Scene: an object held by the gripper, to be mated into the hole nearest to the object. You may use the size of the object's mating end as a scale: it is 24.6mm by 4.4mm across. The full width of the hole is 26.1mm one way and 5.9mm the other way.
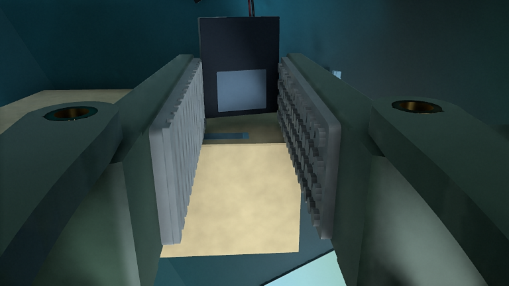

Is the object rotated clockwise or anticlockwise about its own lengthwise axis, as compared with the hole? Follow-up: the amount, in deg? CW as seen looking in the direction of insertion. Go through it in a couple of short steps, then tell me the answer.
Across its leading end, its midline runs from (204, 116) to (276, 110)
Matched to the hole, that would run from (203, 114) to (278, 112)
So it's rolled about 12° anticlockwise
Answer: anticlockwise, 12°

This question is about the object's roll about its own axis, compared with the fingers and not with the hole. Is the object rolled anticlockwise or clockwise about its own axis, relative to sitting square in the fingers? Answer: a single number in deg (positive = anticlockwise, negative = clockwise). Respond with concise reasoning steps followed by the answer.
Across its leading end, its midline runs from (204, 116) to (276, 110)
Square in the fingers, that would run from (203, 114) to (278, 112)
So it's rolled about 13° anticlockwise
Answer: +13

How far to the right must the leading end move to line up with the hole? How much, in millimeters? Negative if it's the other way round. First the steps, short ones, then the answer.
Leading end at (241, 113), hole at (202, 136)
Gap along the axis ≈ 5.5 mm
Pushed straight in, it lands at (241, 129)
Its miss has a component of 39.1 px to the right
Scale that way ≈ 3.08 px/mm
Offset = 39.1 / 3.08 = 12.7 mm
Answer: -12.7

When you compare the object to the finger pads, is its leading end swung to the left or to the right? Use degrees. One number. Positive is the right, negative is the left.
0

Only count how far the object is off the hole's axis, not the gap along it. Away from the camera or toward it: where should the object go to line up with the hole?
Toward it

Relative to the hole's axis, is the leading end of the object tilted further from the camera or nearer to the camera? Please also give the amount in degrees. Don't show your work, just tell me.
further, 2°

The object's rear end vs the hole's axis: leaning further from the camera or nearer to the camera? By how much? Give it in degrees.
nearer, 2°

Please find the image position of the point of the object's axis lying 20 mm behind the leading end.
(239, 51)
